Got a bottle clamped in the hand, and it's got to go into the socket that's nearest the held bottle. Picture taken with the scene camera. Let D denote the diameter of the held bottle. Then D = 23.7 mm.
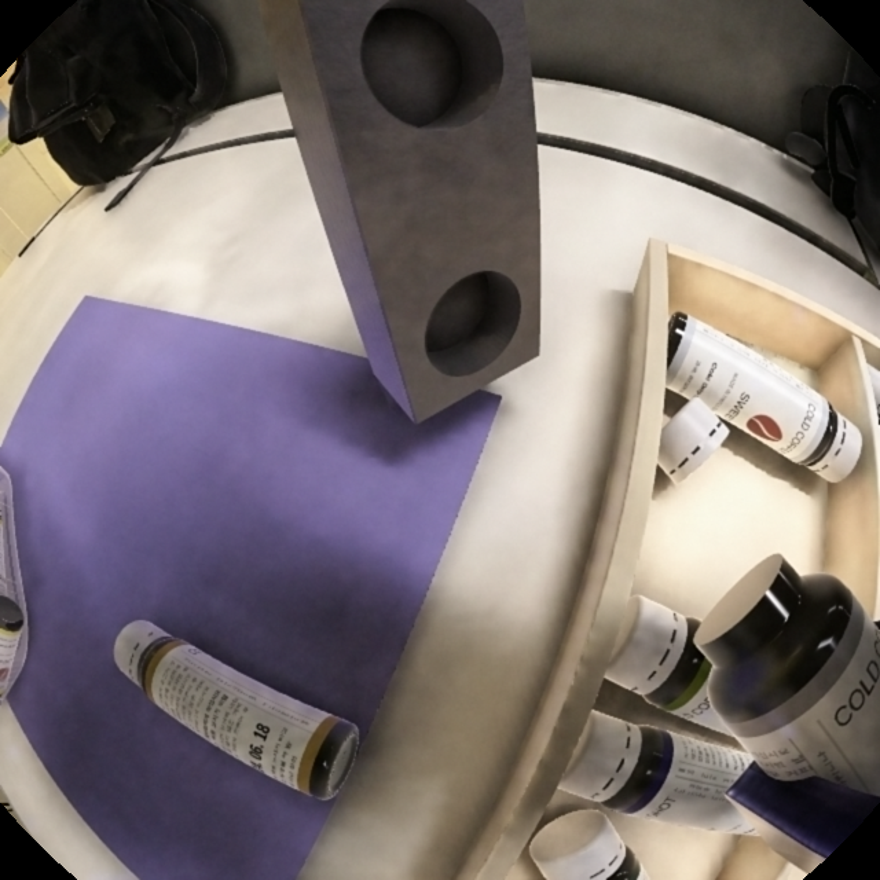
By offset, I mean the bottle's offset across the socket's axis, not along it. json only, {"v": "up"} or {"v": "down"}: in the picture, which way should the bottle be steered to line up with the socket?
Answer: {"v": "up"}
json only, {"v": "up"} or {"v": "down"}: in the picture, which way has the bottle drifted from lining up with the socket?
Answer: {"v": "down"}
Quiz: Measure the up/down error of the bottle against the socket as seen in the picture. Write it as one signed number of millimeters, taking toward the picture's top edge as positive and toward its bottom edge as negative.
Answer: -4.4 mm
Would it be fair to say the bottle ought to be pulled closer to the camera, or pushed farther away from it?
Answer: pushed
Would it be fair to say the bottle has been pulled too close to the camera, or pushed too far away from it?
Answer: pulled
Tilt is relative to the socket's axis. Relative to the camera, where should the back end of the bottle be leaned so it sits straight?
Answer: Toward the camera
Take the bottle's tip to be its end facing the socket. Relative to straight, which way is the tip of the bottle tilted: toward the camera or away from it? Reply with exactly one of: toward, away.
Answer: toward
